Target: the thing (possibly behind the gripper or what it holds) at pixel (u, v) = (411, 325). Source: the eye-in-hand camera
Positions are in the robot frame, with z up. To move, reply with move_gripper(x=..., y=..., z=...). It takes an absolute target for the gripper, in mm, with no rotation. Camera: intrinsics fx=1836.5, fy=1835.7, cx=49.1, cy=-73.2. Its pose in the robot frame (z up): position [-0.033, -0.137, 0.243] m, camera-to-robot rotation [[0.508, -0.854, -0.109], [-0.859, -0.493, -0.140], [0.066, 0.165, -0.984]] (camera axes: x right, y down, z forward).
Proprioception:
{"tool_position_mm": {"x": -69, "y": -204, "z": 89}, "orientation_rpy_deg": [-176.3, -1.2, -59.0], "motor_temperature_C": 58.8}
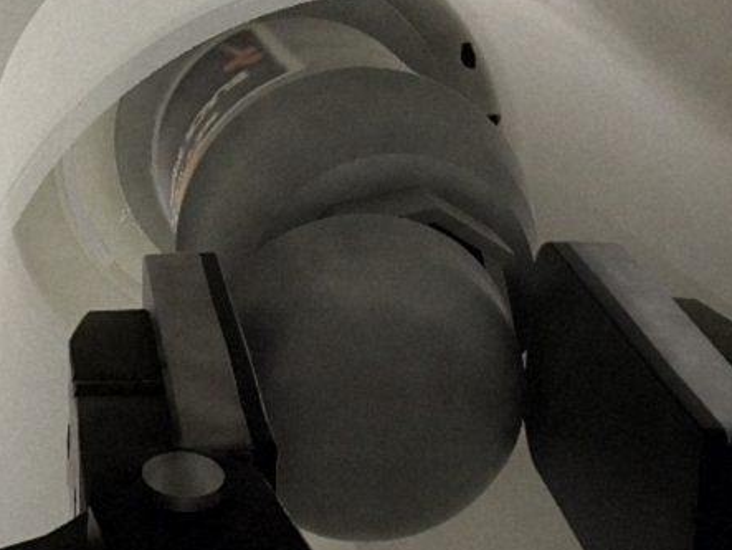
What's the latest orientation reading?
[-176.3, -1.2, -59.0]

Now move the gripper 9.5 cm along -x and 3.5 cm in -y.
move_gripper(x=-164, y=-239, z=89)
